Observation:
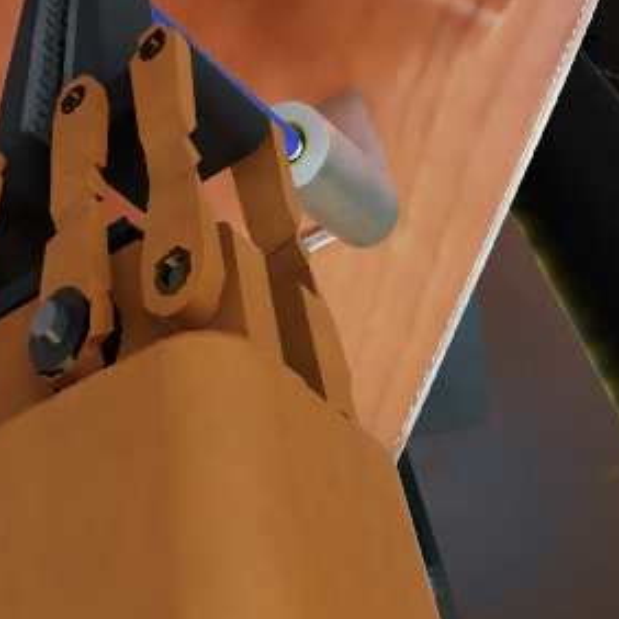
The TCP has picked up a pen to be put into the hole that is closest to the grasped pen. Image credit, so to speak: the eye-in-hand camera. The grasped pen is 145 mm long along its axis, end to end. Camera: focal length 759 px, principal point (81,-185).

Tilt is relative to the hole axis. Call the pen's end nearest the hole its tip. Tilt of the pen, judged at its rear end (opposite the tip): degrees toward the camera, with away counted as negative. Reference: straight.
-14°
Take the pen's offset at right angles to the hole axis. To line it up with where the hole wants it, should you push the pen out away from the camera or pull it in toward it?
Push out
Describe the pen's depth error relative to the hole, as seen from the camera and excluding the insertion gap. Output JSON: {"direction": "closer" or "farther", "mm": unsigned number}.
{"direction": "closer", "mm": 6}
